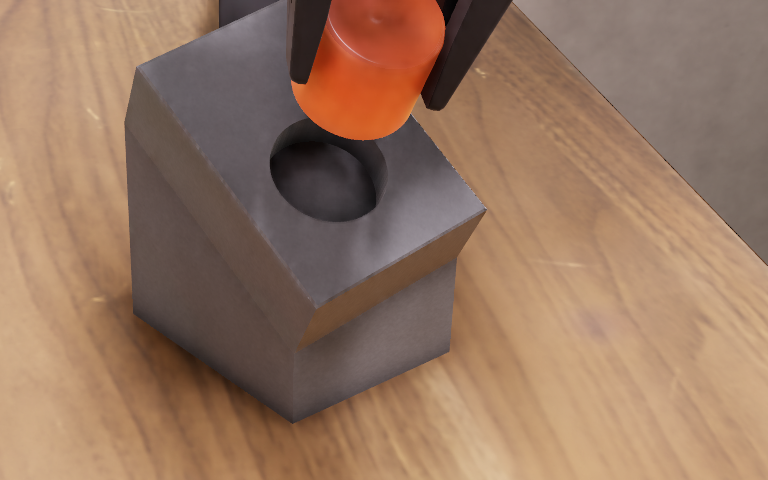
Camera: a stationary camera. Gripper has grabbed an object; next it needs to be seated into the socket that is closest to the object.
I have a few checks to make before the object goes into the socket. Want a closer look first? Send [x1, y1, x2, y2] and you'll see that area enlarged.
[170, 0, 480, 310]
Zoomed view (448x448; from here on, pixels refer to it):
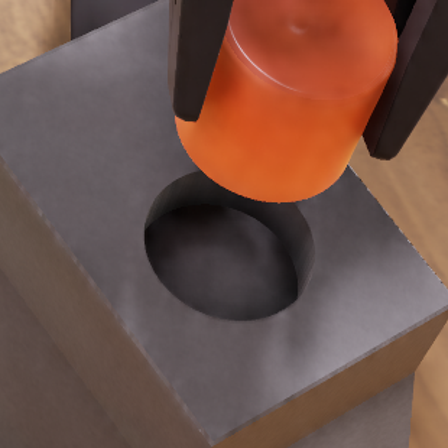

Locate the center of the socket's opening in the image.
(230, 243)

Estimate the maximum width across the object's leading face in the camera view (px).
184 px

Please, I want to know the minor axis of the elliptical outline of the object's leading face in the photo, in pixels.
144 px

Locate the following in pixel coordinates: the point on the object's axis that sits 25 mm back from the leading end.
(309, 24)

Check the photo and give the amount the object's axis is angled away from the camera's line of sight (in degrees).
38 degrees

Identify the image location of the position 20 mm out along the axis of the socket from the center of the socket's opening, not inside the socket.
(259, 178)

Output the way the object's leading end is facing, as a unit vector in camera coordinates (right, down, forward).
[-0.27, 0.48, 0.83]

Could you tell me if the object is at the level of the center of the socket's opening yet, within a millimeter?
no

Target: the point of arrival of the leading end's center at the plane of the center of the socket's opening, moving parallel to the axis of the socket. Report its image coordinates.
(214, 241)

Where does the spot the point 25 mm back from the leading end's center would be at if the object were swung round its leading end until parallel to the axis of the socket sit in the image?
(306, 27)

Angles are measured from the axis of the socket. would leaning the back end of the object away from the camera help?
no

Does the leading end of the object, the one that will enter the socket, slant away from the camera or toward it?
toward
